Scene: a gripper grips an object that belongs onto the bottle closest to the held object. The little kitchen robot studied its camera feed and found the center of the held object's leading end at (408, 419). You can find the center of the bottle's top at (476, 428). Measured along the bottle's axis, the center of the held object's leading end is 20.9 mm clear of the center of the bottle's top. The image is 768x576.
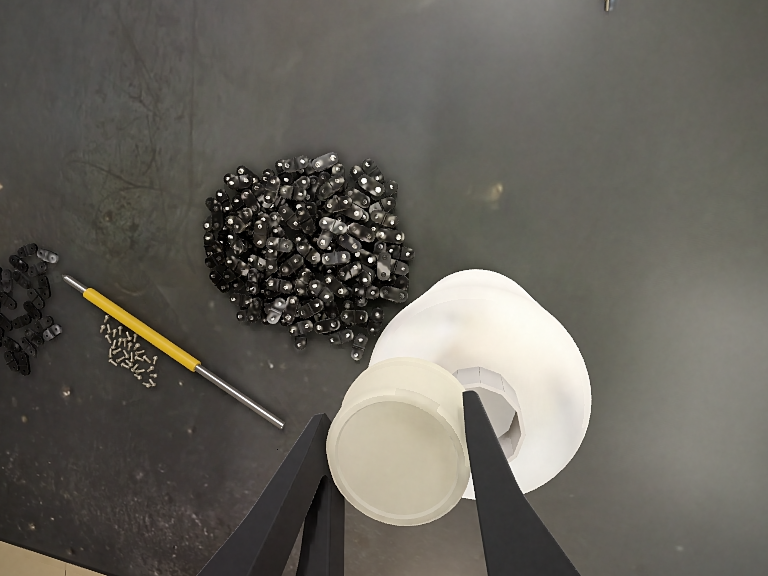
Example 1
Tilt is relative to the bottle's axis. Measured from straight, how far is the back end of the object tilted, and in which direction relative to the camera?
1.7°, away from the camera
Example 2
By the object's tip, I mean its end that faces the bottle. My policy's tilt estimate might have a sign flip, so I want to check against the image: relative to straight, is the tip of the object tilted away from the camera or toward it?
The tip is tilted toward the camera.
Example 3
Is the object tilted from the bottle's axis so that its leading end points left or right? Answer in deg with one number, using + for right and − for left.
-1.0
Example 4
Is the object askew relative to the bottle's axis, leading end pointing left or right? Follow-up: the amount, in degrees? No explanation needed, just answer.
left, 1.0°
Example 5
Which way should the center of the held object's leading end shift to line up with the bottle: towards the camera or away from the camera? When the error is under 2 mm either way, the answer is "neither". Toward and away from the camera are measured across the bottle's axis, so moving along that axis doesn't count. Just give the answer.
away
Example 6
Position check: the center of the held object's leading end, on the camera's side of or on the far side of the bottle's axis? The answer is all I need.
camera's side
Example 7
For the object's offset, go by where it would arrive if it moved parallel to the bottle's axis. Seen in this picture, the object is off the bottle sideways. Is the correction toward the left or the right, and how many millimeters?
Toward the right, 21.8 mm
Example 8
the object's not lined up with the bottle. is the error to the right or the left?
to the left
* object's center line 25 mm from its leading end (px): (395, 460)
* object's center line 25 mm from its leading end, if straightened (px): (394, 457)
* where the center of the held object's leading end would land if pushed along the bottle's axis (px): (417, 396)
